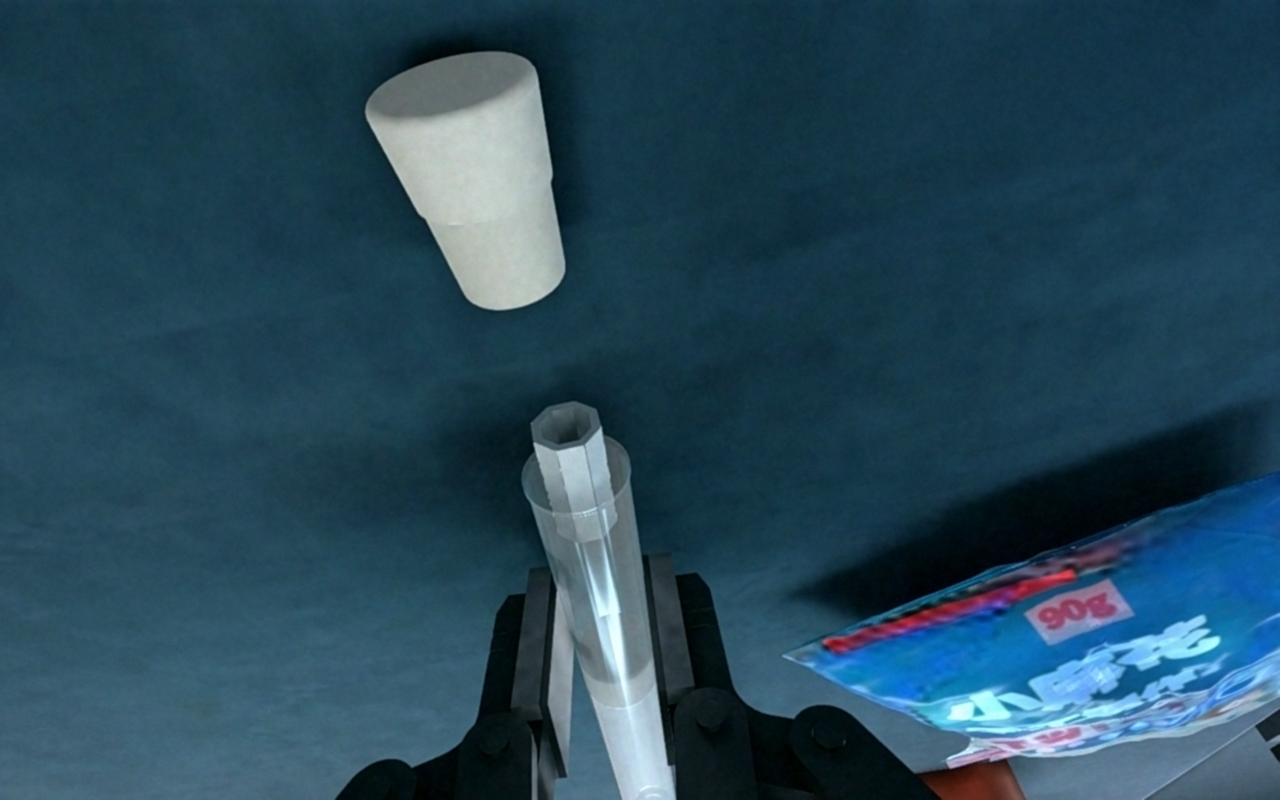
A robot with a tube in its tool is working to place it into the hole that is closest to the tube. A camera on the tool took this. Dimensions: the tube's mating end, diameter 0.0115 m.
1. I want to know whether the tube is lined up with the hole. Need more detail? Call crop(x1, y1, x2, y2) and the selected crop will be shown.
crop(320, 230, 730, 640)
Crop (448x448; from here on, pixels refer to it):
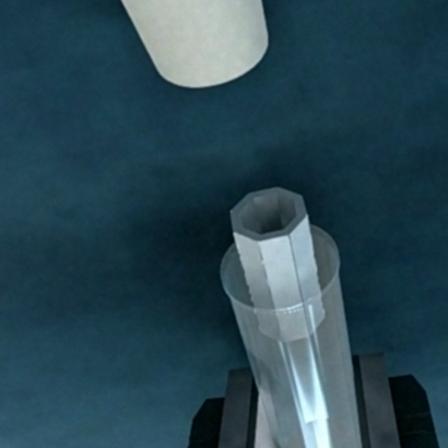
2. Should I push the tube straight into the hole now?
Not yet. Swing the tube's back end 4° right and 4° farther from the camera, pivoting on its leading end. Move the tube 0.27 cm farther from the camera. Then guide it straight in.
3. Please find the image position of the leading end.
(268, 213)
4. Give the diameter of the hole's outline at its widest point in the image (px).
100 px
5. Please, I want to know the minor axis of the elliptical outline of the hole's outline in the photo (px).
55 px
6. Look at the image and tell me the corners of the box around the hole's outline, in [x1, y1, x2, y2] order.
[164, 24, 261, 85]
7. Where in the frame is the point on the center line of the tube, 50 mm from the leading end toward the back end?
(309, 396)
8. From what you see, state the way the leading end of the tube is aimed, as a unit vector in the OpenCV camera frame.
[-0.09, -0.75, -0.65]
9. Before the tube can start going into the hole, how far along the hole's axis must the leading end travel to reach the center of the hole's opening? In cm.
2.83 cm
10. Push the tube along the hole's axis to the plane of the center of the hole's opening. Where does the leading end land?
(218, 64)
